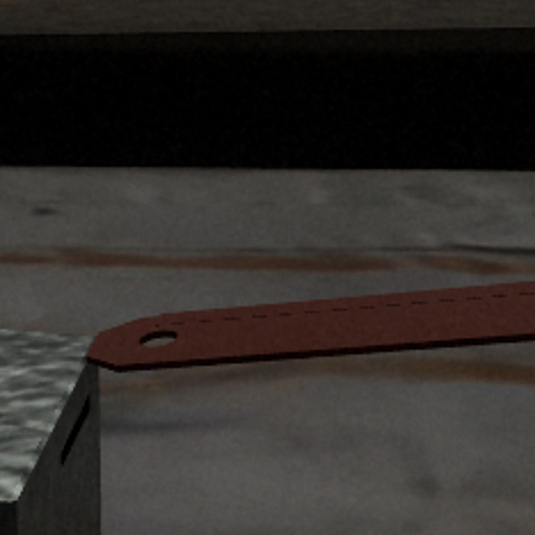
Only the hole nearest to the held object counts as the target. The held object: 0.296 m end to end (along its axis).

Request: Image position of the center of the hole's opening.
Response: (75,430)
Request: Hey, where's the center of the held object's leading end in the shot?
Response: (93,347)
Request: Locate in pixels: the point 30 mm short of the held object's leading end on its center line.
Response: (389,323)
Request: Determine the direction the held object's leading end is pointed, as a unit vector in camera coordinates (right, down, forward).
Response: [-0.92, 0.07, 0.39]
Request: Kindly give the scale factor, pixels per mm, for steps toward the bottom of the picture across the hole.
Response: 9.8
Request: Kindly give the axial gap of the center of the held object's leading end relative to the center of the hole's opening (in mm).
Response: 0.5 mm
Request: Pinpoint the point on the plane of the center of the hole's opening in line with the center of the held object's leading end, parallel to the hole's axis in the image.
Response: (88,347)
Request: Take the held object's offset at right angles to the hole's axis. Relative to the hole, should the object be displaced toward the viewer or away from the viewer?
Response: Toward the viewer
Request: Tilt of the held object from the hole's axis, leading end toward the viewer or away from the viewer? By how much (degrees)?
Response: away, 6°
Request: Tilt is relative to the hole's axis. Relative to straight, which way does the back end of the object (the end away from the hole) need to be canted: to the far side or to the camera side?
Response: Far side
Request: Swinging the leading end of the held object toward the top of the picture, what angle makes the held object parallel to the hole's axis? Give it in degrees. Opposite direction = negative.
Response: 8
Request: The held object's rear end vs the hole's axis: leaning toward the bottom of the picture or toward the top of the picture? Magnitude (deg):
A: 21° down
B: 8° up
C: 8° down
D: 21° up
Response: B
